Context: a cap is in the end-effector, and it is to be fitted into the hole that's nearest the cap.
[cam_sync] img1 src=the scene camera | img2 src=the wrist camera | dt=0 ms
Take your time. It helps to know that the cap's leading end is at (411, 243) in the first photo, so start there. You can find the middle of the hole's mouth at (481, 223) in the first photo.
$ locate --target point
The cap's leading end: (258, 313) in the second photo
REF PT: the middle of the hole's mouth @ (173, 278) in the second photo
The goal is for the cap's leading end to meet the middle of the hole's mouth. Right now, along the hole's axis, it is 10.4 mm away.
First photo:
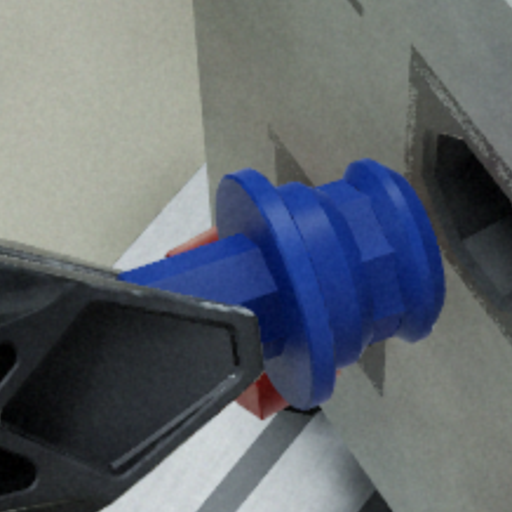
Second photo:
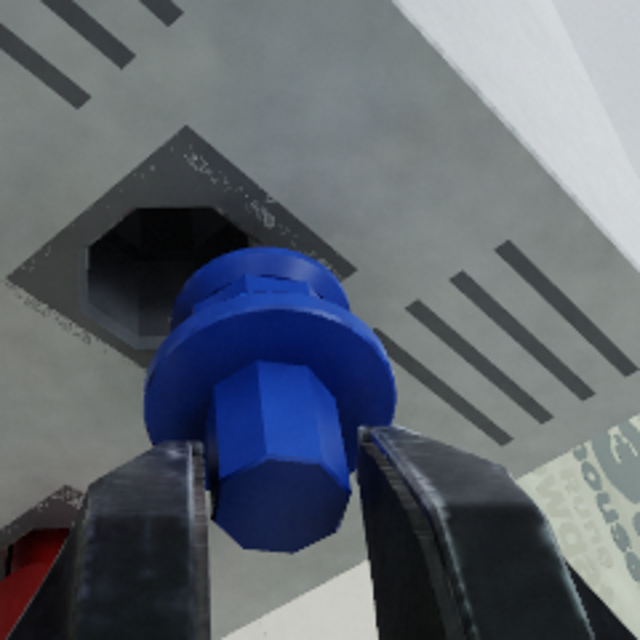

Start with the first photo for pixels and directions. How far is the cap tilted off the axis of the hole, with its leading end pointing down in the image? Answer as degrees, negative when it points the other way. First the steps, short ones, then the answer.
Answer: Leading end at (411, 243)
10 mm back along its center line: (315, 275)
If it were straight, that would be at (322, 291)
The difference has a component of 17.4 px up in the image
At about 10.7 px/mm, that's 17.4 / 10.7 = 1.6 mm
Its tail end leans asin(1.6 / 10) = 9° that way, so its leading end points down in the image
So: 9
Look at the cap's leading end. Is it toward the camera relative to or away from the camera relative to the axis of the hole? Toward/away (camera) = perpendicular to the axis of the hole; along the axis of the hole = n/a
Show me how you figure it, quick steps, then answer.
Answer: The first photo: leading end at (411, 243), hole at (481, 223)
The second photo: leading end at (258, 313), hole at (173, 278)
Let g be the gap along the axis, d the offset away from the first photo's camera, and s the offset downward in the first photo
s ≈ -1.6 mm
In the first photo it looks 6.7 mm out along the axis: 0.94 g + 0.34 d = 6.7
In the second photo it looks 8.4 mm across the axis (right is positive): -0.96 d + 0.27 s = 8.4
Solving: g = 10.5 mm, d = -9.2 mm
So: Toward
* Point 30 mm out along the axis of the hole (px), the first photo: (224, 364)
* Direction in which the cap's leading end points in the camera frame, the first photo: [0.91, -0.32, 0.27]
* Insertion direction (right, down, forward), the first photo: [0.85, -0.47, 0.25]
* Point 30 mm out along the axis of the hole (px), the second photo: (188, 499)
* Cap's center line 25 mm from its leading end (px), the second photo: (278, 483)
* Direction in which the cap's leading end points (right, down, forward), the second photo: [-0.04, -0.65, 0.76]
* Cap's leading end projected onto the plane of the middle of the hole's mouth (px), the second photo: (249, 245)
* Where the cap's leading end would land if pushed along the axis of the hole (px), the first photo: (501, 193)
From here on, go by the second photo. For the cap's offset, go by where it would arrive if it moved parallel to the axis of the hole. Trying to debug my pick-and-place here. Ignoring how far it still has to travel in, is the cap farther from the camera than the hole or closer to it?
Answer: Closer
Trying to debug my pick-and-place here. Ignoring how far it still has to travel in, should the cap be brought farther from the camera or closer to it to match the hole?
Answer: Farther
